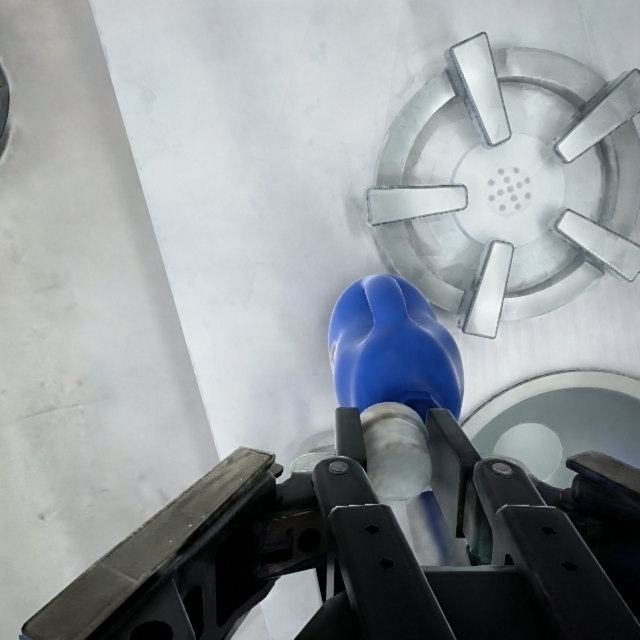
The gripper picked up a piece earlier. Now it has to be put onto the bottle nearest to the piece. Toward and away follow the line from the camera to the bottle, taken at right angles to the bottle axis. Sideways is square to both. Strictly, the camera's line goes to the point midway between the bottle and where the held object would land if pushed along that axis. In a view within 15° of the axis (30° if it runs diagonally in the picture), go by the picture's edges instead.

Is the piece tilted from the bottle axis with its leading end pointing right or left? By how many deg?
0°
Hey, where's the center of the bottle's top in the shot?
(418, 425)
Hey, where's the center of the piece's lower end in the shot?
(388, 436)
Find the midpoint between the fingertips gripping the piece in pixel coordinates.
(390, 436)
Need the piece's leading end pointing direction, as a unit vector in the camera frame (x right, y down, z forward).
[-0.01, -0.22, 0.98]
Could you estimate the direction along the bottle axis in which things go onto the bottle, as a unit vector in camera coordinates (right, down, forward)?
[0.00, -0.22, 0.98]
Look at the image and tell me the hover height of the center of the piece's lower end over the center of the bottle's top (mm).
2.3
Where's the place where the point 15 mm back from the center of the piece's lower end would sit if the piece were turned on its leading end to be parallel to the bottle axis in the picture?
(394, 458)
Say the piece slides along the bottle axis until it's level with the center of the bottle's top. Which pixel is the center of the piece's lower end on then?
(387, 433)
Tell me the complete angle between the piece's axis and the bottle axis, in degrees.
0
